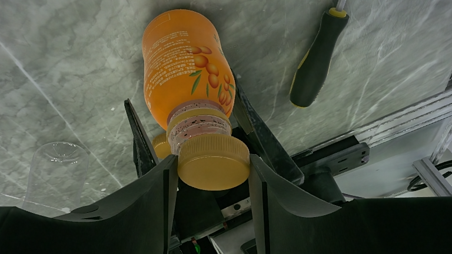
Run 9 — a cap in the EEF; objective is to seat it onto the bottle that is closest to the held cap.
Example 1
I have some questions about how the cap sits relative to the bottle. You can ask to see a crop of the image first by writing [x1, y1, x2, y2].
[170, 90, 290, 210]
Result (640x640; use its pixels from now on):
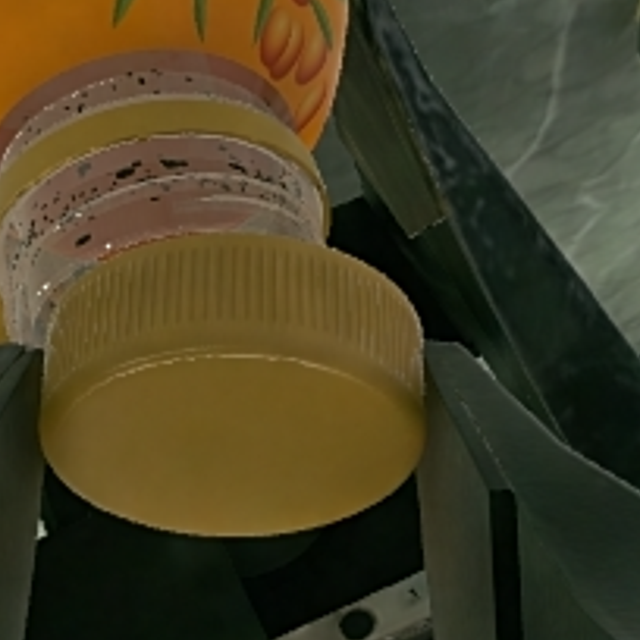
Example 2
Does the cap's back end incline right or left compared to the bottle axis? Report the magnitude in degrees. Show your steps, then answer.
Leading end at (235, 348)
10 mm back along its center line: (234, 428)
If it were straight, that would be at (254, 427)
The difference has a component of 19.9 px left
At about 9.67 px/mm, that's 19.9 / 9.67 = 2.1 mm
Its back end leans asin(2.1 / 10) = 12° that way, so its leading end points right
Answer: Left, 12 degrees
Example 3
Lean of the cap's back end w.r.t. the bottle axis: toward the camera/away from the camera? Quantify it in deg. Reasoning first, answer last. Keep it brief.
If it were straight, the cap would be seen about 58° from end-on
It's seen about 56° from end-on
Its back end leans 58 - 56 = 2° toward the camera, so its leading end points away from the camera
Answer: Toward, 2 degrees
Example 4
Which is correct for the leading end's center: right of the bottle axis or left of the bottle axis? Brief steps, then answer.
Leading end at (235, 348), bottle at (176, 322)
Gap along the axis ≈ 5.5 mm
Pushed straight on, it lands at (225, 307)
Its miss has a component of 51.9 px right
Scale that way ≈ 9.05 px/mm
Offset = 51.9 / 9.05 = 5.7 mm
Answer: Right
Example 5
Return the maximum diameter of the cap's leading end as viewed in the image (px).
374 px
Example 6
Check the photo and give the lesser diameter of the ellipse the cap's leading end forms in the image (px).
211 px
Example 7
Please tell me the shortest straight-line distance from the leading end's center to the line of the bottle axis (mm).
5.8 mm
